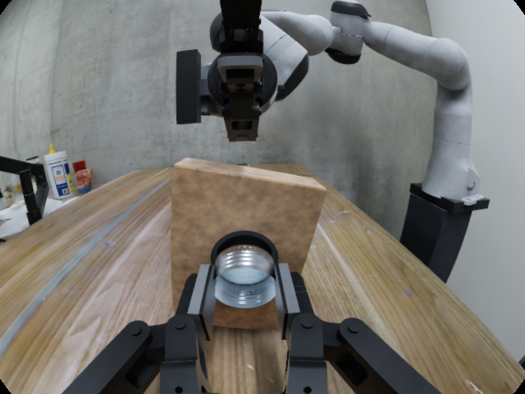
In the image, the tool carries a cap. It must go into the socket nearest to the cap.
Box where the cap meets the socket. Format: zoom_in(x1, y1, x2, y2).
zoom_in(200, 200, 320, 320)
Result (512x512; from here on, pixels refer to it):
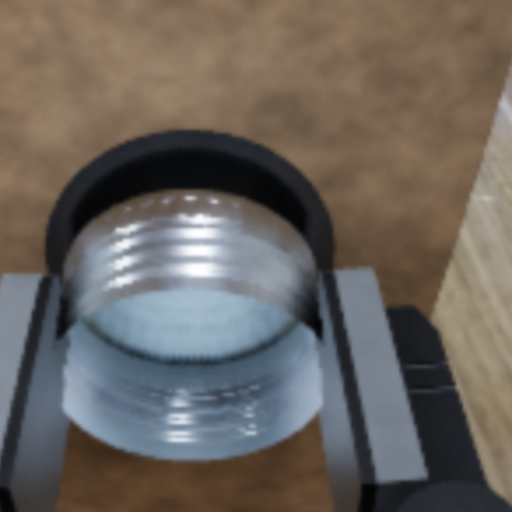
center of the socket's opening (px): (190,258)
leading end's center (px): (190,281)
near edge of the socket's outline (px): (188,147)
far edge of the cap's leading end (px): (192,360)
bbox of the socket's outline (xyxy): [63, 148, 315, 353]
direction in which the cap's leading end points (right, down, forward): [-0.06, -0.46, 0.88]
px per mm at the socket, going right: 6.9
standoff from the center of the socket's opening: 5.5 mm
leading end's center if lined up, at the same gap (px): (190,281)
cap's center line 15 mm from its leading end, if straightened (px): (191,350)
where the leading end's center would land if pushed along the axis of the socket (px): (189,259)
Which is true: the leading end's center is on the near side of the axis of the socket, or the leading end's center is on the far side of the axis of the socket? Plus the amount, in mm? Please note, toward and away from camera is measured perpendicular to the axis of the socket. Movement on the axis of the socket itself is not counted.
far side, 0.1 mm
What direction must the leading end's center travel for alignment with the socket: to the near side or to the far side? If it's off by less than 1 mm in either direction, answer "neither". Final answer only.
neither
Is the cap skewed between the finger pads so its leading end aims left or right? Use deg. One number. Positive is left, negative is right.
0
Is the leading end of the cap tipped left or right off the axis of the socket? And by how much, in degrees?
right, 1 degree
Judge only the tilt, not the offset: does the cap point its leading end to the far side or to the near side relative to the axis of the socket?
near side
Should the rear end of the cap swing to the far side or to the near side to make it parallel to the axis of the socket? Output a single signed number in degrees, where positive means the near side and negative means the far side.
10
